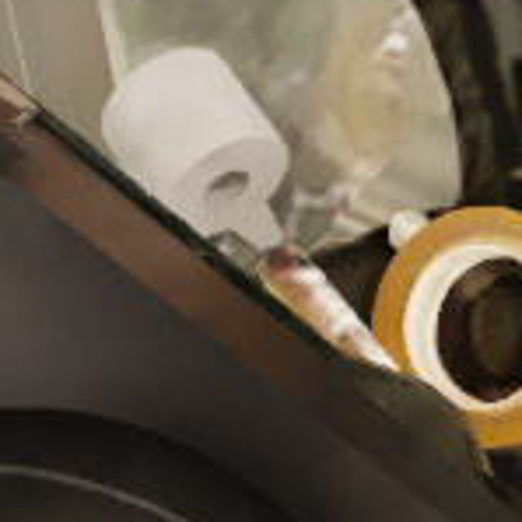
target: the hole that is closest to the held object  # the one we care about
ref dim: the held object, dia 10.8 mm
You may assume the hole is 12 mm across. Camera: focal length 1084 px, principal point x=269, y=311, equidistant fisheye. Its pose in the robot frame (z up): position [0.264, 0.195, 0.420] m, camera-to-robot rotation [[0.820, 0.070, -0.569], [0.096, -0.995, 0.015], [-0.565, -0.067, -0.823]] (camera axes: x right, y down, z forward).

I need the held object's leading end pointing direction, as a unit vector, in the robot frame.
[-0.74, 0.67, 0.02]
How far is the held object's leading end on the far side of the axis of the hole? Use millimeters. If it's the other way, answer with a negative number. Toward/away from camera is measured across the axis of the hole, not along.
-7
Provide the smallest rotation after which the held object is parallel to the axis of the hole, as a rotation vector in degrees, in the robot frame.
[-1, -1, -4]
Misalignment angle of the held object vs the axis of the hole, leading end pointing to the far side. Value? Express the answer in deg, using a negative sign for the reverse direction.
1
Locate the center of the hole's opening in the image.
x=225, y=189
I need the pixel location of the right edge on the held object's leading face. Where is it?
x=293, y=244
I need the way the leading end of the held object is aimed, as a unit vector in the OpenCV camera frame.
[-0.55, -0.72, 0.42]
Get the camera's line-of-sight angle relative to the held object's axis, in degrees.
63
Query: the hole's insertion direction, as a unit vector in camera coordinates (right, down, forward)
[-0.50, -0.76, 0.41]
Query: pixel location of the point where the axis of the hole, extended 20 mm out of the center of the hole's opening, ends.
x=271, y=258
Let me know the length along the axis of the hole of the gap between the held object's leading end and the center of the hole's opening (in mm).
24
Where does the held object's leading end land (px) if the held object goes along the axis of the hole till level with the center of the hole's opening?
x=217, y=173
